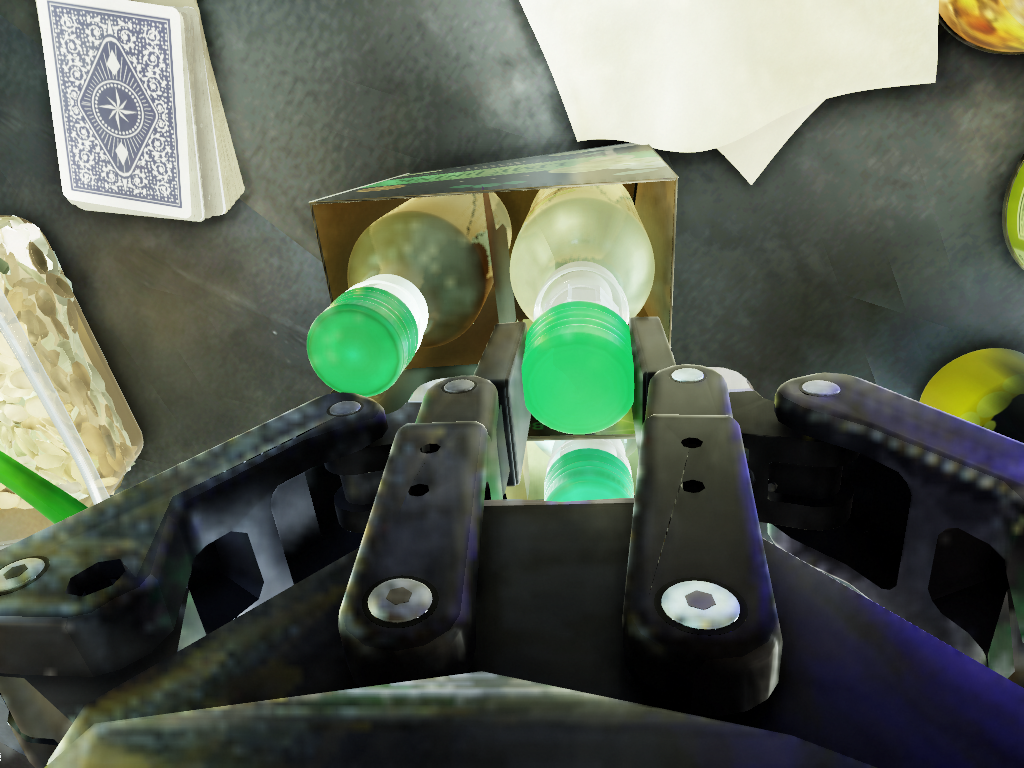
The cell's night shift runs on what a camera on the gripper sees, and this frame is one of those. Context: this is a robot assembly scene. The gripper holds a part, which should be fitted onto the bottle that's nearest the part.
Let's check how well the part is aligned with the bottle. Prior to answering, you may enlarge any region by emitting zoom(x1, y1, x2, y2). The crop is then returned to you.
zoom(460, 270, 650, 460)
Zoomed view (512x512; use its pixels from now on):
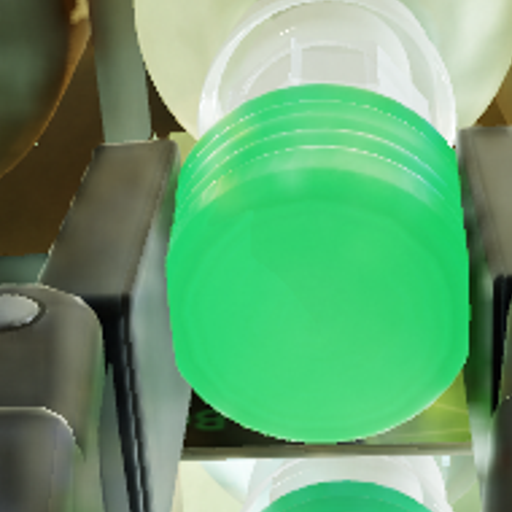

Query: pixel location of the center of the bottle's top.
[325, 183]

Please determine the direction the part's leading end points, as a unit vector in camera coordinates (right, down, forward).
[0.11, -0.52, 0.85]

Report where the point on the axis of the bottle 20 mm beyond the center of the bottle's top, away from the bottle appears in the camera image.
[324, 267]

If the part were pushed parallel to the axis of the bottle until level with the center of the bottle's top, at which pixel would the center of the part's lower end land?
[322, 180]

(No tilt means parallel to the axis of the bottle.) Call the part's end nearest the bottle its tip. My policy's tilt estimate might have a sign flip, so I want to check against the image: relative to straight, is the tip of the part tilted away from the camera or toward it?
The tip is tilted toward the camera.

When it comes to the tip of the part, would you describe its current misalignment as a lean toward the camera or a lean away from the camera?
Toward

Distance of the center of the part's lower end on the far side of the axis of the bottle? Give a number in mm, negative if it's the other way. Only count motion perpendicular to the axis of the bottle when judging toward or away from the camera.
-0.2
